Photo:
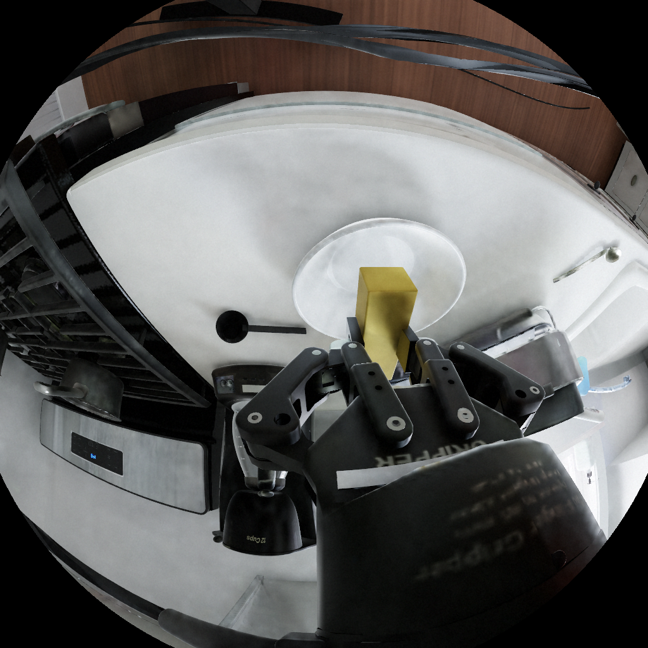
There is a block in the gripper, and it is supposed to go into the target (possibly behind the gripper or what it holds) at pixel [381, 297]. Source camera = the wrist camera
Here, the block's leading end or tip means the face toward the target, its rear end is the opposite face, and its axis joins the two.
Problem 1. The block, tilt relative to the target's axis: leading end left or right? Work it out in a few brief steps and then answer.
Leading end at (374, 317)
20 mm back along its center line: (379, 337)
If it were straight, that would be at (378, 341)
The difference has a component of 2.1 px right
At about 1.49 px/mm, that's 2.1 / 1.49 = 1.4 mm
Its rear end leans asin(1.4 / 20) = 4° that way, so its leading end points left
So: left
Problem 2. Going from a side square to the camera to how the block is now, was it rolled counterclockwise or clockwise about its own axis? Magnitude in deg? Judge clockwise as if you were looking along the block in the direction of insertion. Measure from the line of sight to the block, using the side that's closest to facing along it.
18 deg clockwise
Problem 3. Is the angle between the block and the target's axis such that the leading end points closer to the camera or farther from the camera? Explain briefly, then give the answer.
If it were straight, the block would be seen about 56° from end-on
It's seen about 42° from end-on
Its rear end leans 56 - 42 = 14° closer to the camera, so its leading end points farther from the camera
So: farther
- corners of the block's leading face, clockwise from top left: (359, 265), (403, 266), (384, 354), (350, 356)
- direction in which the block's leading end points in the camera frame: [-0.02, -0.67, 0.74]
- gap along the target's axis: 16.7 mm
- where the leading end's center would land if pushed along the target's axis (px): (371, 299)
